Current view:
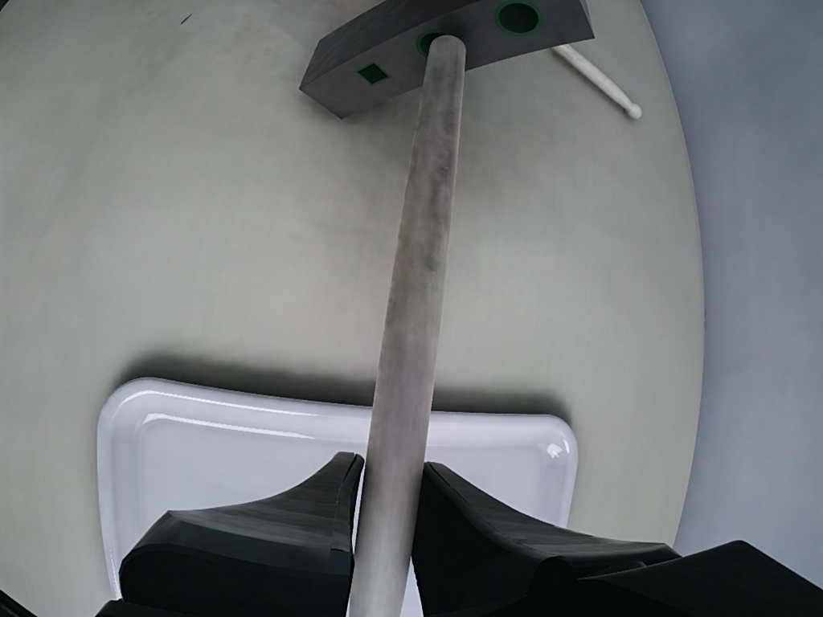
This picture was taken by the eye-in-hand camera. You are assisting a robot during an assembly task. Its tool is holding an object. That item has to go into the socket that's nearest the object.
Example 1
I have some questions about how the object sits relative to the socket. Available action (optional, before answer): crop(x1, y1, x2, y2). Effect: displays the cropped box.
crop(360, 0, 520, 160)
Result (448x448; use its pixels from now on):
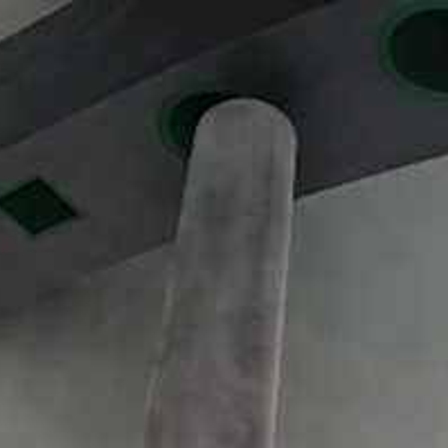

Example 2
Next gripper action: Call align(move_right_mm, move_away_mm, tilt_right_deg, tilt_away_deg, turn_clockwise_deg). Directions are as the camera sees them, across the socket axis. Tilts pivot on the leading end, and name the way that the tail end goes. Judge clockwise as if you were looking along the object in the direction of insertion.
align(-4.2, 6.2, -1, 5, 0)

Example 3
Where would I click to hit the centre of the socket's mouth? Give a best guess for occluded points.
[218, 128]

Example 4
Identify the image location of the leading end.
[246, 129]

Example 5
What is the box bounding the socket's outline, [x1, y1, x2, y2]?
[167, 91, 269, 163]

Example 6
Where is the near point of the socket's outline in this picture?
[224, 92]

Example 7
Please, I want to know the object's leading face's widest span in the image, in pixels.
95

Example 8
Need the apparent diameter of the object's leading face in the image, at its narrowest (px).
71

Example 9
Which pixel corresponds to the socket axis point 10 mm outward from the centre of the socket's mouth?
[210, 169]

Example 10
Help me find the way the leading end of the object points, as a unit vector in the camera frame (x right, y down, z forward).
[0.13, -0.96, 0.26]

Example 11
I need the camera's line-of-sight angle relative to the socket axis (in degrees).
40.5

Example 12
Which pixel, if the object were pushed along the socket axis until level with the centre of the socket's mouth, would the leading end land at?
[251, 104]
